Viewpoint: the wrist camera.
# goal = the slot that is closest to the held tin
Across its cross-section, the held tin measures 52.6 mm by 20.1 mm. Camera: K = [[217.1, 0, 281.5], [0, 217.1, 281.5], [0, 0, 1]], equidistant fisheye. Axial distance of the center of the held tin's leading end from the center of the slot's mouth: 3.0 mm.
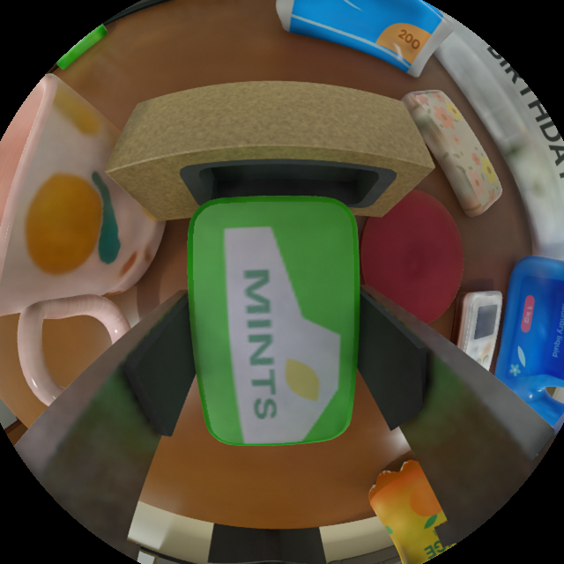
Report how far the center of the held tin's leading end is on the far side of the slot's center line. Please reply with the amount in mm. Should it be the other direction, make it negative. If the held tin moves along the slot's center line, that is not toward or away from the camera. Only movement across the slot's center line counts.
5.9
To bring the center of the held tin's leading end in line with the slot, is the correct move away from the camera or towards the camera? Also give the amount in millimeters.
5.9 mm towards
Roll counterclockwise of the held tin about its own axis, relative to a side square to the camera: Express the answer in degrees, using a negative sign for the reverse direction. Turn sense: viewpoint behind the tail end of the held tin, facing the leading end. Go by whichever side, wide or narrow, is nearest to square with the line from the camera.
-1.2
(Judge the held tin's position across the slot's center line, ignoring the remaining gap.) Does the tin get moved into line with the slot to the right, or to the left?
right
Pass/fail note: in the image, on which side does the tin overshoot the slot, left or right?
Left
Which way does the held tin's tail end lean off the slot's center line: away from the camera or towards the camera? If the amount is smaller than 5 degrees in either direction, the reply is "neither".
away
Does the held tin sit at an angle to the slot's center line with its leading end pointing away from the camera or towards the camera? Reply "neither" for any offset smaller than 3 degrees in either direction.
towards
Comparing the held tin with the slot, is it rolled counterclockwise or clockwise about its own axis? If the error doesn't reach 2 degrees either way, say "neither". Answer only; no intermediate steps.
neither
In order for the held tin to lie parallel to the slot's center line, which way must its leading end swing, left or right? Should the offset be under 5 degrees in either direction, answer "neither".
neither
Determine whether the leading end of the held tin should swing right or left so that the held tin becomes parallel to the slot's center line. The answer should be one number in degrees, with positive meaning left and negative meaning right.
0.5
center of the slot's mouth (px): (290, 185)
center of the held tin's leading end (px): (272, 203)
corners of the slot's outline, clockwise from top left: (195, 169), (383, 172), (358, 205), (213, 205)
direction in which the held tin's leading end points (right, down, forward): [-0.02, -1.00, -0.02]
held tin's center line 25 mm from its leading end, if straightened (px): (273, 276)
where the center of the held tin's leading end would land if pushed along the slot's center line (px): (272, 195)
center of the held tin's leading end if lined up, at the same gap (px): (290, 193)
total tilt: 9.9 degrees
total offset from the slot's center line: 8.4 mm
